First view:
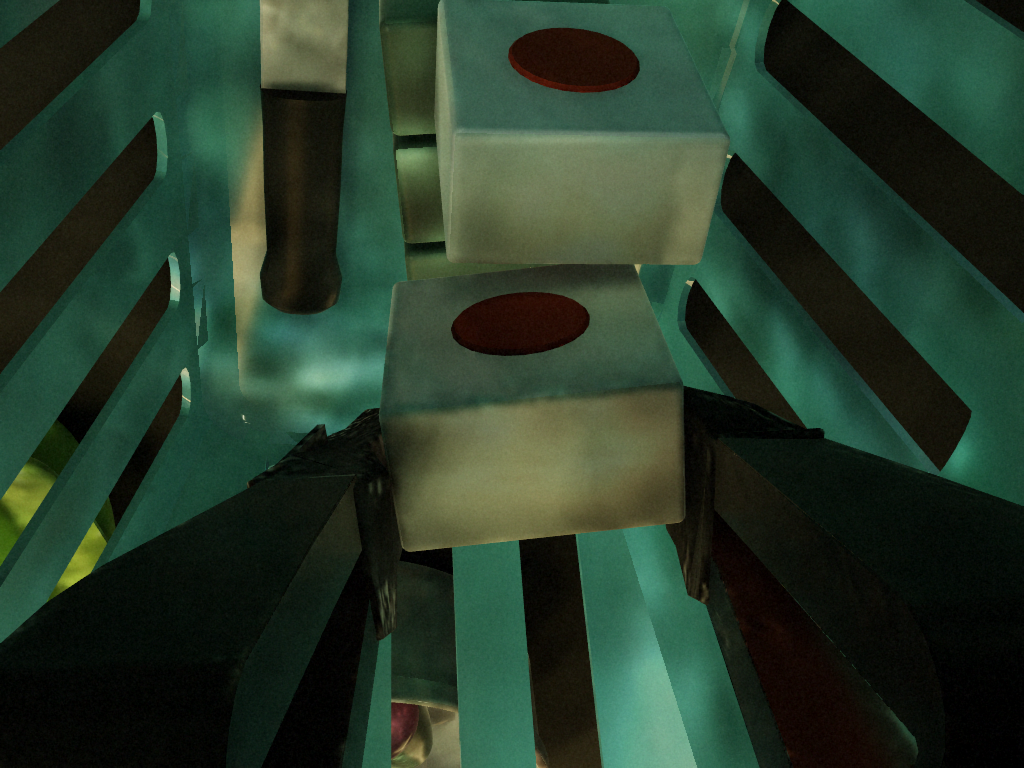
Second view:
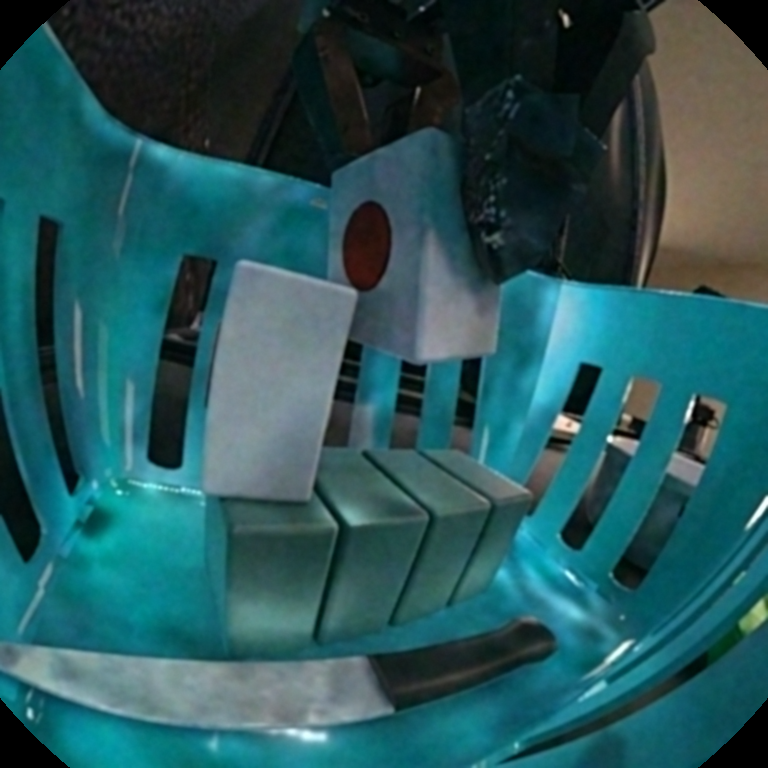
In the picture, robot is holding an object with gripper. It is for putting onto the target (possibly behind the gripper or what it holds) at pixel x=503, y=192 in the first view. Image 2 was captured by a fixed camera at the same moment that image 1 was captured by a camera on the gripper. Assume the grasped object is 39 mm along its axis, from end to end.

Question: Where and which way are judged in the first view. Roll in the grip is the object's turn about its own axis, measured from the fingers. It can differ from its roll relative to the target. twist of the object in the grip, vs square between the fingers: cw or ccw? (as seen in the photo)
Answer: ccw
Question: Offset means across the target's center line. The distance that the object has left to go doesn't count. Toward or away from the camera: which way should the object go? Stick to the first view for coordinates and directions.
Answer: Toward the camera
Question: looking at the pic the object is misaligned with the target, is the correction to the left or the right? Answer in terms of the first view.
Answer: to the right
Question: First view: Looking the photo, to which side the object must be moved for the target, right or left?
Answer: Right
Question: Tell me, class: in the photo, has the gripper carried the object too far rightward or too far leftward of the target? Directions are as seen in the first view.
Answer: It has carried it too far leftward.
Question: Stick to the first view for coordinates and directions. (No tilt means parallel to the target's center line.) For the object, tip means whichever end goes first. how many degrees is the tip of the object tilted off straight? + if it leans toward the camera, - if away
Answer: -15°
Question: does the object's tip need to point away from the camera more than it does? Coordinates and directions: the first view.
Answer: no
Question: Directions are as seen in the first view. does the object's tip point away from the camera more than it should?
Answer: yes
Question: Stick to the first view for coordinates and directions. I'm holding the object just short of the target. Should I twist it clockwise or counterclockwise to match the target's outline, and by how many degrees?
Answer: Clockwise, 3 degrees.
